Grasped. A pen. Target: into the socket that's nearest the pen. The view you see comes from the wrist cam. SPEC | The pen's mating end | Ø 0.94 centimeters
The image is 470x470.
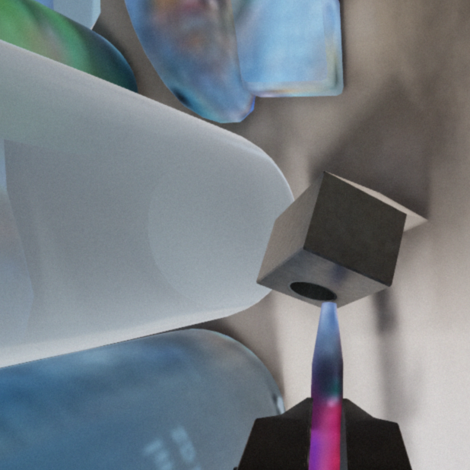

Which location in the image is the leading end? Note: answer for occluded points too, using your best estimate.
(329, 303)
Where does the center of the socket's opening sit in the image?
(312, 291)
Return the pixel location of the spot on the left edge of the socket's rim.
(289, 285)
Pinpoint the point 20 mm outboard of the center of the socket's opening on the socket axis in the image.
(296, 351)
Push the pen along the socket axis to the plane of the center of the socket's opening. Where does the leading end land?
(332, 291)
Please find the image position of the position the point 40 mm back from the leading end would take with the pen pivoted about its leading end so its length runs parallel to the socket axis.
(295, 434)
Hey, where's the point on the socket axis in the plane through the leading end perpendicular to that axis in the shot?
(309, 302)
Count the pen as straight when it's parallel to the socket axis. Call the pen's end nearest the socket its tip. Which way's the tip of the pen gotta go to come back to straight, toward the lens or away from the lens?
Away
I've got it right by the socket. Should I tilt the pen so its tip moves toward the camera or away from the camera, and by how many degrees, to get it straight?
Tip away from the camera, 10°
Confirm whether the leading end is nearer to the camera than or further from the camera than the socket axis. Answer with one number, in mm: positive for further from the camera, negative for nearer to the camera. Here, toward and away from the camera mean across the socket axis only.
-5
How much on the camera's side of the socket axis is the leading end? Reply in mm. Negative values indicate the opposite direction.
5
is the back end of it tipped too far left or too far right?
right
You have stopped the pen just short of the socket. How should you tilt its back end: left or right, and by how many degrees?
Left, 13°
